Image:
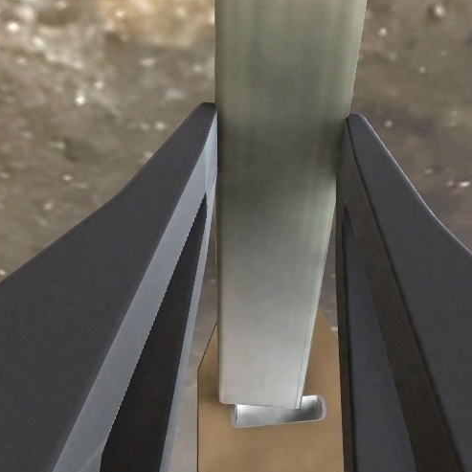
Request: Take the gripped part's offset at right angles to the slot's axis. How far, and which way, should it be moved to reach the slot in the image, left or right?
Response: 5.4 mm right
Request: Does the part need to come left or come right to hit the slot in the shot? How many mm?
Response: Right, 5.4 mm
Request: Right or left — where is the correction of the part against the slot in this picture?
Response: Right
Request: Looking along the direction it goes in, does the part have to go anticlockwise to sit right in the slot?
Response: Yes
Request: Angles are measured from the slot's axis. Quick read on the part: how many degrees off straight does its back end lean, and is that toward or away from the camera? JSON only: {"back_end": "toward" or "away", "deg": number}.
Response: {"back_end": "toward", "deg": 4}
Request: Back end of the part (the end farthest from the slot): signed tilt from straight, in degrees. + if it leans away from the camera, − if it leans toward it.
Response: -4°
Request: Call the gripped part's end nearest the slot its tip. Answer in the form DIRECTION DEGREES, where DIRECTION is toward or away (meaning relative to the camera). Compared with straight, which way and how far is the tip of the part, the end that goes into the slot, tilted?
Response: away 4
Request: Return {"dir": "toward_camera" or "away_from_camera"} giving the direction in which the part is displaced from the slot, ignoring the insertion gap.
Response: {"dir": "away_from_camera"}
